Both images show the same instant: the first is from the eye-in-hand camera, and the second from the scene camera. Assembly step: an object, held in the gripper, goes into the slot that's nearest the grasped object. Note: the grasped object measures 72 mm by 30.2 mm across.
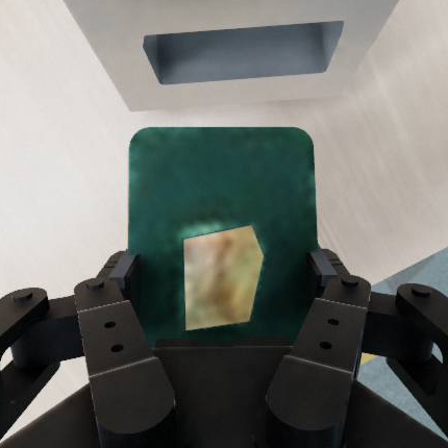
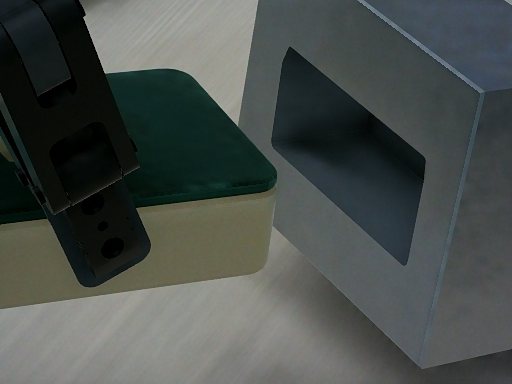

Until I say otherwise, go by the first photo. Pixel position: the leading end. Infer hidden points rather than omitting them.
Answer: [220, 137]
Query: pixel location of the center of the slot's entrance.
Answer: [242, 56]
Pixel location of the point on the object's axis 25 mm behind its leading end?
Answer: [221, 196]
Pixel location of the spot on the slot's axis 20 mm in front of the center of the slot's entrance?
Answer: [246, 102]
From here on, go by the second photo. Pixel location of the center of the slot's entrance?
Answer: [343, 151]
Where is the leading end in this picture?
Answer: [229, 163]
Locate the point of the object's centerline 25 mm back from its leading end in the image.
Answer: [152, 172]
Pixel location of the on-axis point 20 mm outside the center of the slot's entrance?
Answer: [286, 160]
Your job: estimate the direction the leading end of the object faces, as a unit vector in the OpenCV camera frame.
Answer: [0.88, -0.11, 0.46]
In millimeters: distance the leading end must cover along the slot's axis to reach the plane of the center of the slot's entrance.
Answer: 31.6 mm
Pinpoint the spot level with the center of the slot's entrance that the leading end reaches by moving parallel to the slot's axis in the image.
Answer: [319, 150]
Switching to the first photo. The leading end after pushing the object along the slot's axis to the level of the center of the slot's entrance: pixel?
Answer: [215, 66]
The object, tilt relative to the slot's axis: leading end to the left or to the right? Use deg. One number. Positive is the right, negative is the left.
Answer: 4
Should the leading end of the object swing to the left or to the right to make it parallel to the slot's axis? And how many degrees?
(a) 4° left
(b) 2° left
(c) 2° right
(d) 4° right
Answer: a
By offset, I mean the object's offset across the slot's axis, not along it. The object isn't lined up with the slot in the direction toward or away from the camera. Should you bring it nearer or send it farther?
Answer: Nearer
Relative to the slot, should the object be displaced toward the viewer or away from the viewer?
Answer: Toward the viewer
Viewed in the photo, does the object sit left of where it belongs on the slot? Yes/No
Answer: Yes
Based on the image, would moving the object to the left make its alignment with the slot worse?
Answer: Yes
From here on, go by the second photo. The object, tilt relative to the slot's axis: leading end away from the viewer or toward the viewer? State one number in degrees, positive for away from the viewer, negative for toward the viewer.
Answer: -3
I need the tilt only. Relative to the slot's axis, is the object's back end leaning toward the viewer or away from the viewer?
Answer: Away
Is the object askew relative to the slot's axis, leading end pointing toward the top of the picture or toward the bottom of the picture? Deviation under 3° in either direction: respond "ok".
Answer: ok
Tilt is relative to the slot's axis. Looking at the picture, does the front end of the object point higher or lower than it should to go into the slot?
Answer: lower
